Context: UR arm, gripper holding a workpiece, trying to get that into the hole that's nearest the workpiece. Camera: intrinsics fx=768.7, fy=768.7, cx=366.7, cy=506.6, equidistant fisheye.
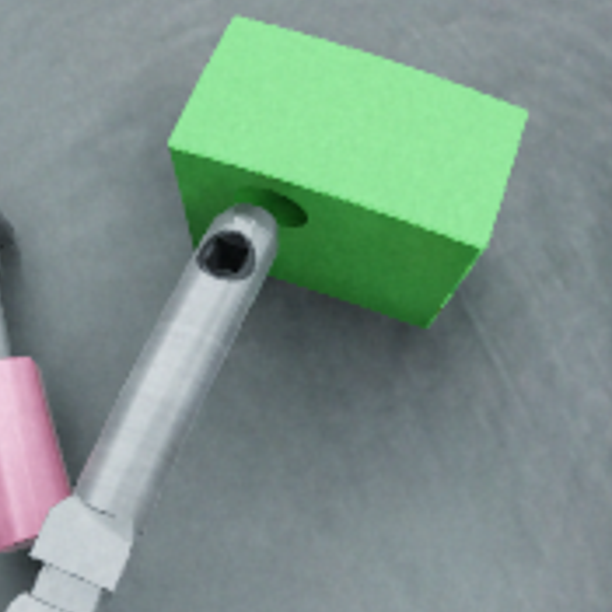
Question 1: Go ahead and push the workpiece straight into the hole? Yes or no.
No. Swing the workpiece's tail end 5° right and 8° away from the camera, pivoting on its leading end. Shift the workpiece 1.3 mm right and 1.2 mm towards the camera. Then slide it straight in.
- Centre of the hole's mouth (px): (270, 207)
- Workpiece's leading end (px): (255, 217)
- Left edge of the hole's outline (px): (233, 193)
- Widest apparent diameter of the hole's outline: 79 px
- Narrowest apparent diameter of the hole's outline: 32 px
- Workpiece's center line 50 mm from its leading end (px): (92, 549)
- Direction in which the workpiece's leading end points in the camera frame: [0.35, -0.90, 0.24]
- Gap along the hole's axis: 1.8 mm
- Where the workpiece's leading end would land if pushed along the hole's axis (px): (260, 207)
